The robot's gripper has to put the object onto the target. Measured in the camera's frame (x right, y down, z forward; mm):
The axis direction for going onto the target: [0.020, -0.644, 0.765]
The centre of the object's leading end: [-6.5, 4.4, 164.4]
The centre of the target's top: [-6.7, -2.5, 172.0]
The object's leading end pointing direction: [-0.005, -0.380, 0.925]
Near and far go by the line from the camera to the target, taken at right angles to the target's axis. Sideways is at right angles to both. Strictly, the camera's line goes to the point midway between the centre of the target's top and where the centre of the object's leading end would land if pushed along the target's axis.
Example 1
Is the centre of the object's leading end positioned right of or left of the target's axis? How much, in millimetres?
0 mm

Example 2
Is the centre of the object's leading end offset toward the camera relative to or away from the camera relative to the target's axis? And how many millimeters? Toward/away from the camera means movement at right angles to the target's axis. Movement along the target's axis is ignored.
0 mm

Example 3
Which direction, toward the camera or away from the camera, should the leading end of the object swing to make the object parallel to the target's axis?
toward
